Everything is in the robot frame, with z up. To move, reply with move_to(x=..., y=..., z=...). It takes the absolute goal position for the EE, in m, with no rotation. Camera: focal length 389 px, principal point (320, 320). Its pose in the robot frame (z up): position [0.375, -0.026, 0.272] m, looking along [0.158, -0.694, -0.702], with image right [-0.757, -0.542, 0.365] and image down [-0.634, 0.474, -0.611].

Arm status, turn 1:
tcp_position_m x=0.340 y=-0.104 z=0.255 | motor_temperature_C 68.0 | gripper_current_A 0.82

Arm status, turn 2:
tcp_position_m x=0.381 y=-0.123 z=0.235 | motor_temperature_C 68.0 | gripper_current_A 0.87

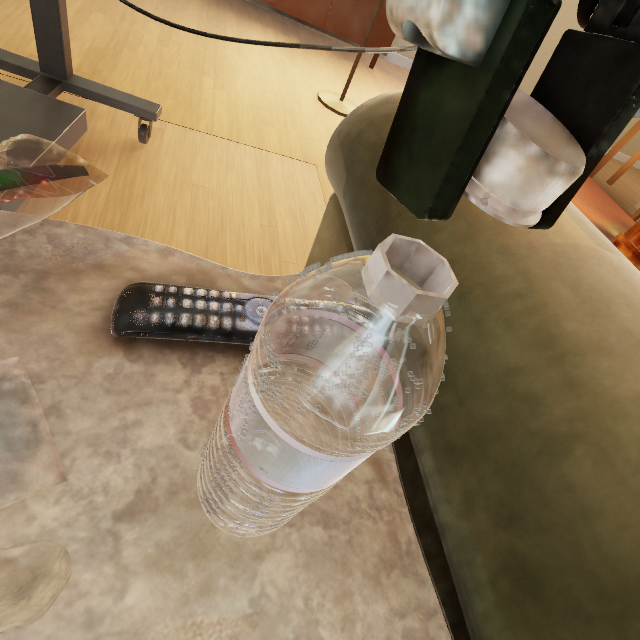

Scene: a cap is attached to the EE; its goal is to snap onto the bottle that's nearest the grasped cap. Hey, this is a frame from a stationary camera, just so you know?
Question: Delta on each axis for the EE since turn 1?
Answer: x=0.041 y=-0.019 z=-0.020
